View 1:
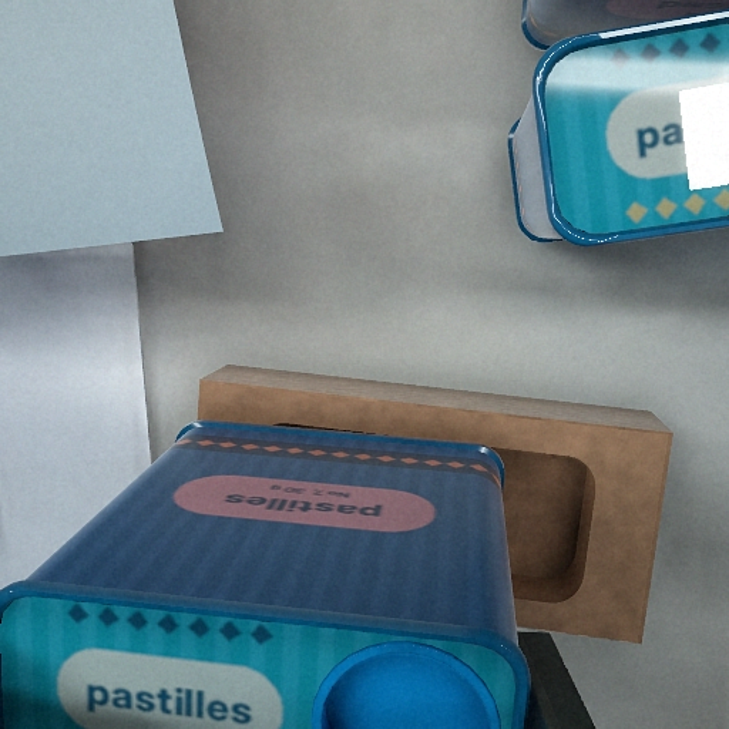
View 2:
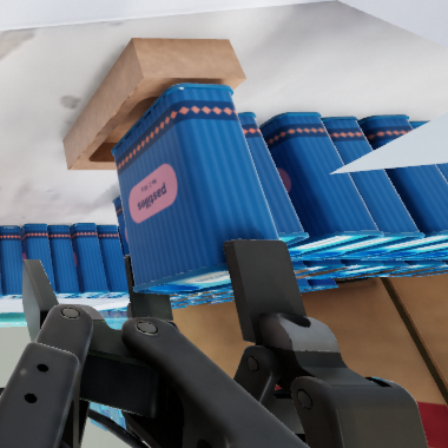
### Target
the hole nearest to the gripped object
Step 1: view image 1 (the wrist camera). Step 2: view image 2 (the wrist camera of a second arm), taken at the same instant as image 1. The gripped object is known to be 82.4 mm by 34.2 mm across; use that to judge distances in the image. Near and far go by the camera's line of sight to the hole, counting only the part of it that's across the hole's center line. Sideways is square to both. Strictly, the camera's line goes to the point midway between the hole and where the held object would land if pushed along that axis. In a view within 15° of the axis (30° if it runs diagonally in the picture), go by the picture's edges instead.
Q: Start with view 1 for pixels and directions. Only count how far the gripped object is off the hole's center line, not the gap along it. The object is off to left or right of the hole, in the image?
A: Left
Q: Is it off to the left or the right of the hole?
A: left
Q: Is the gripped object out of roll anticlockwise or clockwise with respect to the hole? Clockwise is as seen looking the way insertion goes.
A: anticlockwise
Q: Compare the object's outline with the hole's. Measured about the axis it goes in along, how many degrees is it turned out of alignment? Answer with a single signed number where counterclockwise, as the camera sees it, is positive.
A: +2 degrees
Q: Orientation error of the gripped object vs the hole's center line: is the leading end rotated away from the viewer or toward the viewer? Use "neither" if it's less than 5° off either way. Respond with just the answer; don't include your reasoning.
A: neither
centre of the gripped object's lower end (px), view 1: (335, 495)
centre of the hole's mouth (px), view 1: (416, 512)
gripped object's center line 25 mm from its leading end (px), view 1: (319, 534)
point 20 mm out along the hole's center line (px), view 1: (412, 539)
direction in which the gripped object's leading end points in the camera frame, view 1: [0.11, -0.21, 0.97]
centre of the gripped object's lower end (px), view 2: (162, 124)
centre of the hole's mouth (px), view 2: (138, 134)
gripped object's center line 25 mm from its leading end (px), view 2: (171, 161)
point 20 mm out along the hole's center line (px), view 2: (146, 161)
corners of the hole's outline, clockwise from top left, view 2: (143, 96), (211, 96), (135, 162), (85, 162)
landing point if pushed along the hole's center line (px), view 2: (160, 117)
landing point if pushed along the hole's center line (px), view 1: (338, 490)
